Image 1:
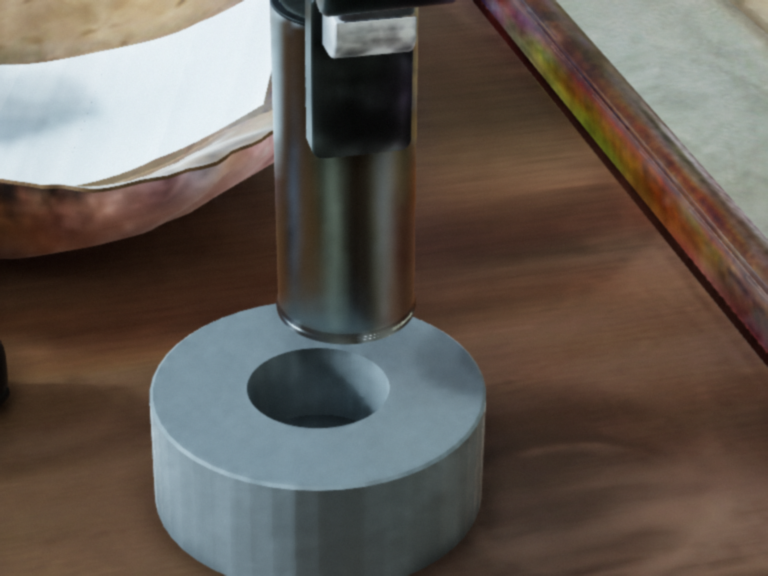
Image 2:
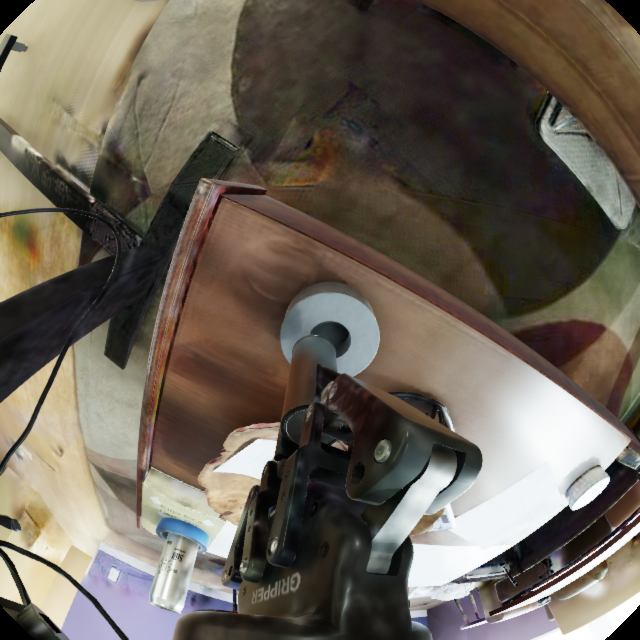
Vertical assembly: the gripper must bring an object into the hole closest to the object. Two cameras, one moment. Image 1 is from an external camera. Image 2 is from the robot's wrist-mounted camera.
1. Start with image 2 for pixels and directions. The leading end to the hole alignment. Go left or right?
right
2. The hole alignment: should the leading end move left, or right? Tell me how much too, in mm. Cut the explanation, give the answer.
11.3 mm right
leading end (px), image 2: (314, 354)
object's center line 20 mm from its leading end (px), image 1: (345, 233)
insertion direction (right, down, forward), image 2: [0.03, -0.40, 0.92]
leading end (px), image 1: (346, 305)
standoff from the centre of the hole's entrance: 16.6 mm
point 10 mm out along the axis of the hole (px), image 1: (318, 351)
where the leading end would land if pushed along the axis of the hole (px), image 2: (315, 343)
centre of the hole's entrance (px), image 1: (318, 386)
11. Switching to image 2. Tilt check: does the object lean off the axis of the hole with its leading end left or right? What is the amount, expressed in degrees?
2 deg left
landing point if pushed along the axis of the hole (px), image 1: (346, 364)
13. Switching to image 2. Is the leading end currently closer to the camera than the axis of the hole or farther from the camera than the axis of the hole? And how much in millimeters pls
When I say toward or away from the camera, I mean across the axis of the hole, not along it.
3.3 mm farther
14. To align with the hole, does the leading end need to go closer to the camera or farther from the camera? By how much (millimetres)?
3.3 mm closer
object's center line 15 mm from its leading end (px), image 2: (313, 364)
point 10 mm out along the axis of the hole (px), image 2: (329, 346)
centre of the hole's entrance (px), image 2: (329, 340)
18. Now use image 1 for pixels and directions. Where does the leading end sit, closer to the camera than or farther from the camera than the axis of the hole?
farther
